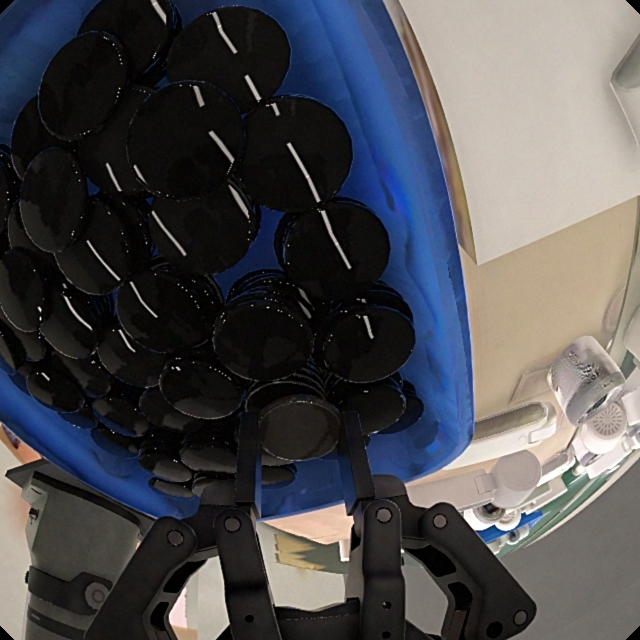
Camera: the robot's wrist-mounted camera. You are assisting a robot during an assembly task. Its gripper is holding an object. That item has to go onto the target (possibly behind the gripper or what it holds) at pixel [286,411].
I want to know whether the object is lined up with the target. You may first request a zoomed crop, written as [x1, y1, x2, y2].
[210, 330, 380, 500]
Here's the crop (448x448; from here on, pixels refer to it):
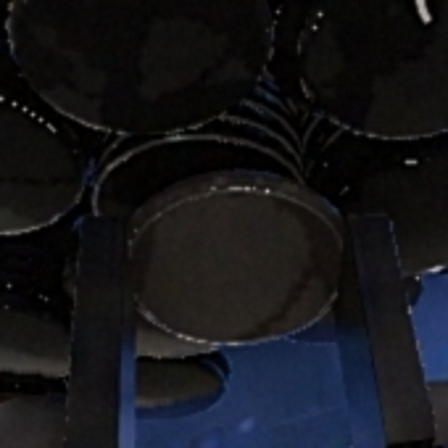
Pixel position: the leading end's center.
[235, 258]
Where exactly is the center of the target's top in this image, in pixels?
[200, 214]
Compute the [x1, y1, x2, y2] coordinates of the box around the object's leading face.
[120, 168, 350, 332]
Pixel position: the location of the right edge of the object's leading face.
[351, 251]
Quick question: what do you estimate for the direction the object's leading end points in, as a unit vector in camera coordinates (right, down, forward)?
[-0.10, -0.40, 0.91]
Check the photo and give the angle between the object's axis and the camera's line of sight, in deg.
44°
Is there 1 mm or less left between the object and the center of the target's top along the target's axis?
No
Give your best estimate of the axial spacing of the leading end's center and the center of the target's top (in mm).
10 mm
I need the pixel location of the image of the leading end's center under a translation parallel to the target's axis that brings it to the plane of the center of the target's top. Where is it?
[232, 211]
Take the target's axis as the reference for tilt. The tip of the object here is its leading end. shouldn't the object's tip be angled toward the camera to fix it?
yes
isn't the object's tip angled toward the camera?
no
